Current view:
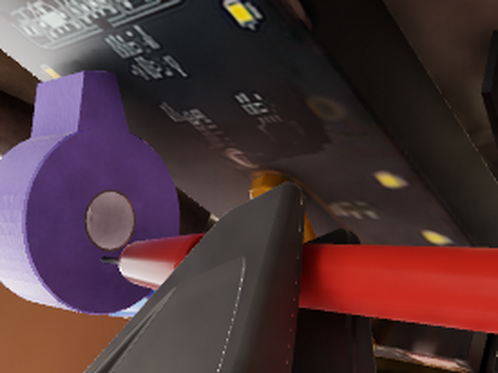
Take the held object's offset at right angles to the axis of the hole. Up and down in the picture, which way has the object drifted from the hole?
Down
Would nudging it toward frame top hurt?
No
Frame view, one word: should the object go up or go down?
up
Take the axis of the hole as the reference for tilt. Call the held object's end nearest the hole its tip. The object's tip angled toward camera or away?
away
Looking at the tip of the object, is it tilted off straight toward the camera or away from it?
Away
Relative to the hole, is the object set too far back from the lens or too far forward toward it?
Too far forward toward the lens, 2.8 mm.
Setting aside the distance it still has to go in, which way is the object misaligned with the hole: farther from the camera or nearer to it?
Nearer
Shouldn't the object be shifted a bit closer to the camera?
No
